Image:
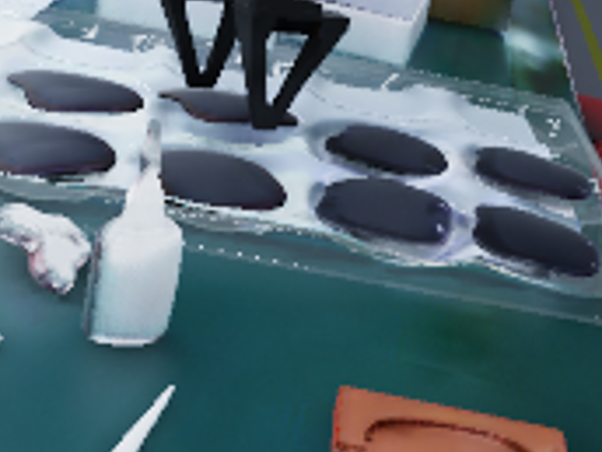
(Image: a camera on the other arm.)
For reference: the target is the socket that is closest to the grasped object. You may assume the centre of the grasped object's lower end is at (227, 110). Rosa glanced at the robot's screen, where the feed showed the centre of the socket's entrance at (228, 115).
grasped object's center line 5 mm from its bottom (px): (228, 102)
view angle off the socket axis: 70.3°
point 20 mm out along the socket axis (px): (233, 84)
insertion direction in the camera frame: [-0.11, 0.88, 0.46]
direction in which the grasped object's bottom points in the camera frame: [-0.13, 0.93, 0.34]
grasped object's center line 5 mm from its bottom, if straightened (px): (228, 102)
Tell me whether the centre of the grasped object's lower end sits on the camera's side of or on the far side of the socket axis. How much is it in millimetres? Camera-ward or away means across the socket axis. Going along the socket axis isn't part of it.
Hard to tell from this view: somewhere between 35.0 mm to the camera's side and 9.0 mm to the camera's side. A closer look or another angle would help.
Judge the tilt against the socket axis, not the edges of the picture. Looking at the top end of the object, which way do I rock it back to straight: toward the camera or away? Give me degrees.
Toward the camera, 7.5°
